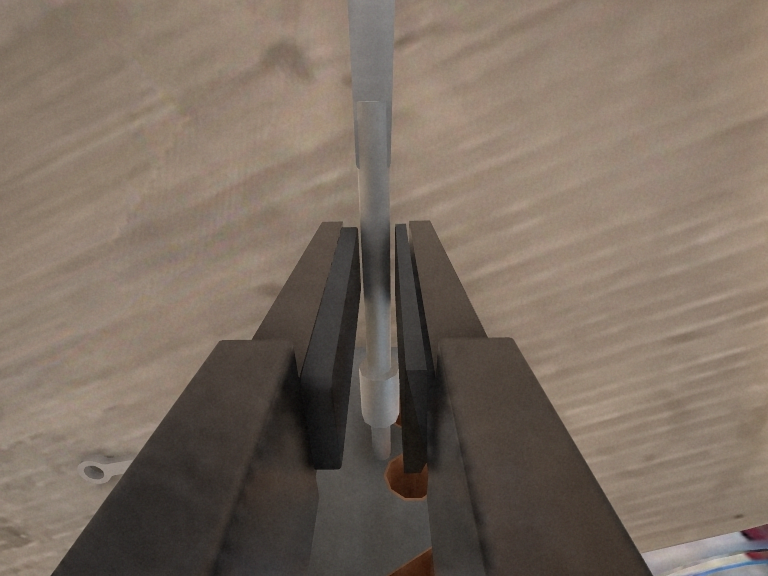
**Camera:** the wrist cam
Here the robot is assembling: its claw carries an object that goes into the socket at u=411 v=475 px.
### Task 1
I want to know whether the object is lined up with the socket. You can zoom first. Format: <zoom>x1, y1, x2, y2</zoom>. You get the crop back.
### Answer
<zoom>250, 280, 480, 510</zoom>
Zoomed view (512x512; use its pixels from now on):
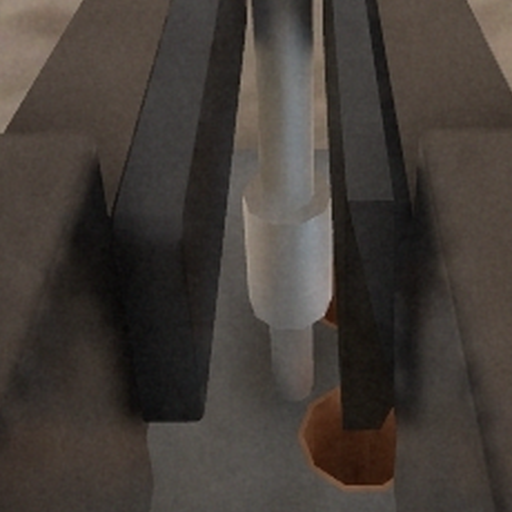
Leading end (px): (292, 384)
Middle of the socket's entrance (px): (359, 435)
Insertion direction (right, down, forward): [0.00, 0.91, 0.41]
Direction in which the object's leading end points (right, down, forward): [0.01, 0.87, 0.50]
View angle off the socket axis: 39°
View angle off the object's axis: 36°
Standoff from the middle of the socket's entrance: 1.4 mm
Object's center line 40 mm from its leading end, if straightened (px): (290, 91)
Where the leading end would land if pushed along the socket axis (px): (293, 392)
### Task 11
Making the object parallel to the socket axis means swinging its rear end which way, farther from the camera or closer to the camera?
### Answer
Farther
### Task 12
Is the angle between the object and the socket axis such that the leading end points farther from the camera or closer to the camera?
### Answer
Farther
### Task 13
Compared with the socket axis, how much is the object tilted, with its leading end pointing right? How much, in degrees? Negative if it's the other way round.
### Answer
0
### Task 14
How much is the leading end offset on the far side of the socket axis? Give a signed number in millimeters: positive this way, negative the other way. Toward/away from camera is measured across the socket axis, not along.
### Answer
5.6
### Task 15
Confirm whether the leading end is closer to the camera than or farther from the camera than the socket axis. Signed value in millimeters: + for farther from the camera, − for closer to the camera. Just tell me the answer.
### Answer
5.6
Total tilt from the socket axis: 6°
